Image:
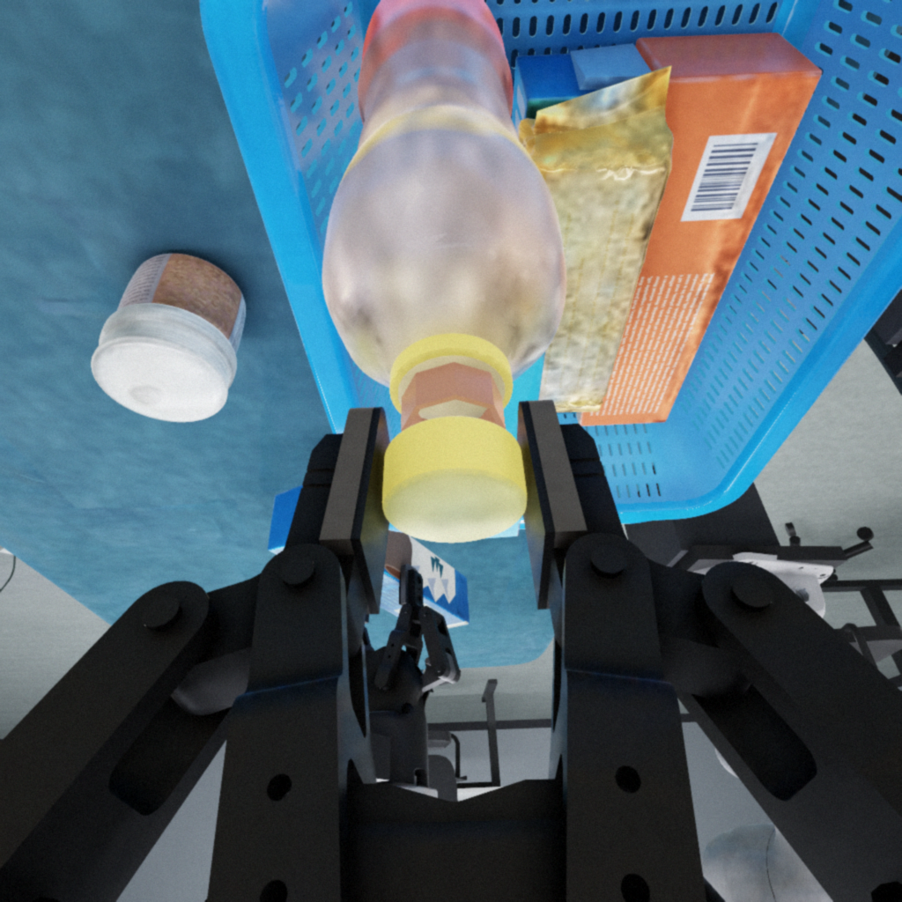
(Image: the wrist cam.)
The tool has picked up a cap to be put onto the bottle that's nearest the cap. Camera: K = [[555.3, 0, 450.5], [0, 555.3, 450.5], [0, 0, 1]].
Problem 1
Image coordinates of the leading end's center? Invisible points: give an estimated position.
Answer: (452, 456)

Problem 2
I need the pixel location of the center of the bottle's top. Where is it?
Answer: (453, 429)

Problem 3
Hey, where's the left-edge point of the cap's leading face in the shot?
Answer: (384, 459)

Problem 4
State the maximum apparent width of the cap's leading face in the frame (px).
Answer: 137 px

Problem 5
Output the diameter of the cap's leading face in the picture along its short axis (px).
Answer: 79 px

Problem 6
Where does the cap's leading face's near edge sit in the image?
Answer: (450, 412)

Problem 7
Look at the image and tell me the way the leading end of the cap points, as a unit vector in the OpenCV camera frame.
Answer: [-0.04, -0.81, 0.59]

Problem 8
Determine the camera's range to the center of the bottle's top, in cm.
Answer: 12.8 cm

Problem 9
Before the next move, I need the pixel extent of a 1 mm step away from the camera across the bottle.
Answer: 2.7

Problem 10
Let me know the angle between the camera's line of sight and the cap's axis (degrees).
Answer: 55 degrees

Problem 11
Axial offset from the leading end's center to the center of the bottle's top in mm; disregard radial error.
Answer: 10.0 mm

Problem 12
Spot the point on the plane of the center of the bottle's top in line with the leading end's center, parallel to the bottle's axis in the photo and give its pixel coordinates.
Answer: (451, 420)

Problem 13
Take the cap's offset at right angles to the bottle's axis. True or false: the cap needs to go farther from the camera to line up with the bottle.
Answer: True

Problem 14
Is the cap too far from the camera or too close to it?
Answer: Too close to the camera, by 3.6 mm.

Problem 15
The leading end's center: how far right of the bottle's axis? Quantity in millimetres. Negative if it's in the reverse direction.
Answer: -0.4

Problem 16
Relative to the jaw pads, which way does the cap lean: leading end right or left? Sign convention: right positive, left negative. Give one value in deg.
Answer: -1
